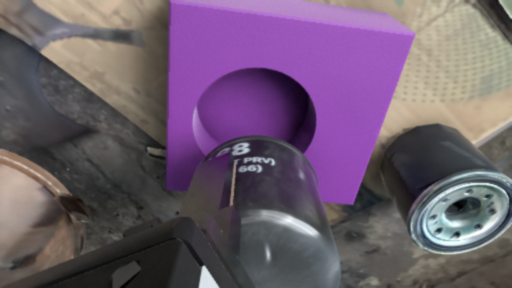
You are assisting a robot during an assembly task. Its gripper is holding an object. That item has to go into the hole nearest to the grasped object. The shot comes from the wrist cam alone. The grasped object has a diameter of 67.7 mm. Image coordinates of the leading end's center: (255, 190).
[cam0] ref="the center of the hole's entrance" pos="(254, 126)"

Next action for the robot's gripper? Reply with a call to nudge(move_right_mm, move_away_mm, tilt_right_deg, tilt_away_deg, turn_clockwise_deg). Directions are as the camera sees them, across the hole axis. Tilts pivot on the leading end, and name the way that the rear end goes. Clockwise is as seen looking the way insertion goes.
nudge(2.5, -26.5, 2, 8, 0)
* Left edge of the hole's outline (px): (193, 131)
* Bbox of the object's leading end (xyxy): [194, 134, 316, 240]
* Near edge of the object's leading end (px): (251, 134)
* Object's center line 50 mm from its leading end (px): (256, 252)
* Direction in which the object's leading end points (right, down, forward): [-0.01, -0.41, 0.91]
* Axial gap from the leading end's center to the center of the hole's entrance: 24 mm
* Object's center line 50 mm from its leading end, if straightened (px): (260, 264)
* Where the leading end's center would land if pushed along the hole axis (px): (253, 165)
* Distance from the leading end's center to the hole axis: 27 mm
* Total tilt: 8°
